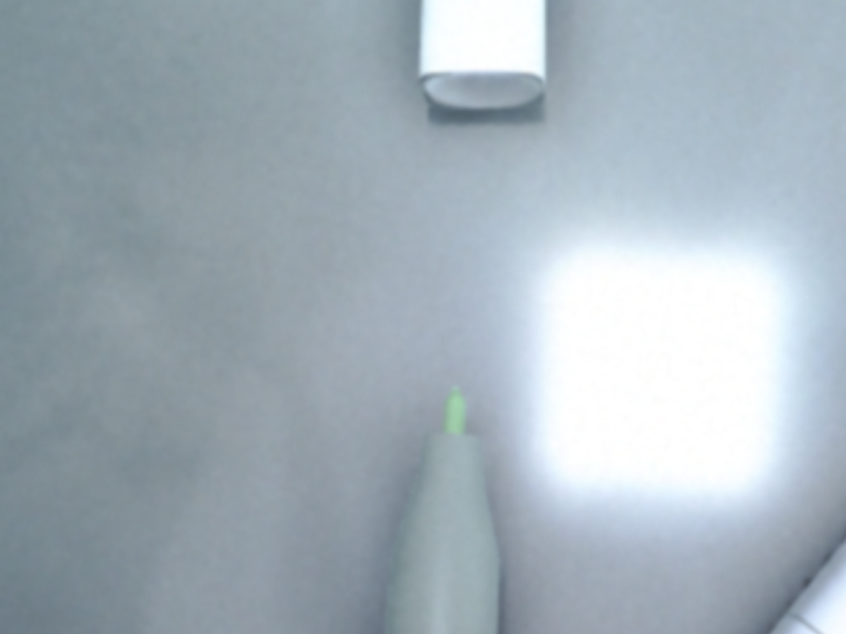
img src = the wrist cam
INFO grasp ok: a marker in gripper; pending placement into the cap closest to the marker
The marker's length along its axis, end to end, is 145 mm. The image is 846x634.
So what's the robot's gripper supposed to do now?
Swing the marker's tail end 2° to the right and 6° further from the camera, pivoting on its leading end. Move the marker 2.5 mm to the right and 6.3 mm further from the camera. Then guide it straight in.
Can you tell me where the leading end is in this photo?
(456, 384)
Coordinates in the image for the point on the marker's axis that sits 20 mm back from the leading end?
(444, 566)
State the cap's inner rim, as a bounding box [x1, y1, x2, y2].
[429, 75, 536, 108]
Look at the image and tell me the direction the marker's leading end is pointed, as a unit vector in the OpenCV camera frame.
[0.05, -0.98, 0.17]
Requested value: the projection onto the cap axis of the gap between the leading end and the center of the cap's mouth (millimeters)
34.7 mm
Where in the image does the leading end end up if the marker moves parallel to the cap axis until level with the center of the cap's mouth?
(461, 74)
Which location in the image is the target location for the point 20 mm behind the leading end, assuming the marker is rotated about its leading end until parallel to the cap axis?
(453, 566)
